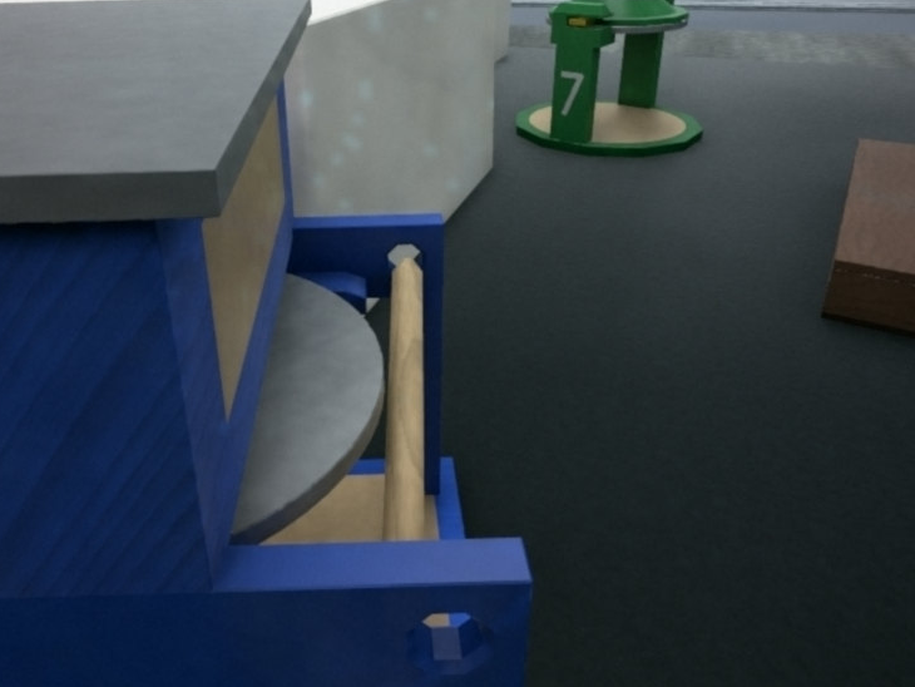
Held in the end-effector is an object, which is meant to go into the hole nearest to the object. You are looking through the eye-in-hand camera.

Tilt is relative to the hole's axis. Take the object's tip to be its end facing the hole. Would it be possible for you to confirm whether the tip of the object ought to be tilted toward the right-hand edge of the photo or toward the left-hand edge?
It ought to be tilted toward the left-hand edge.
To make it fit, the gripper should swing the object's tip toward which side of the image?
Left
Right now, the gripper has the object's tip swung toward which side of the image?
Right
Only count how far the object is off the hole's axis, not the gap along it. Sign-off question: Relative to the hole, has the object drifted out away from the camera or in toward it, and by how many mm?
In toward the camera, 1 mm
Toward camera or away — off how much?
1 mm toward the camera.
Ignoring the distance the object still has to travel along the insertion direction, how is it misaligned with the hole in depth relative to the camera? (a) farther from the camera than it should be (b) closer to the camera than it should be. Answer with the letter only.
b
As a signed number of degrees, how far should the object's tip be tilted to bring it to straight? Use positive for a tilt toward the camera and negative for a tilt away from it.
-14°
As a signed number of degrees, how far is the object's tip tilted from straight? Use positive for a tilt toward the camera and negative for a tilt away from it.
+14°
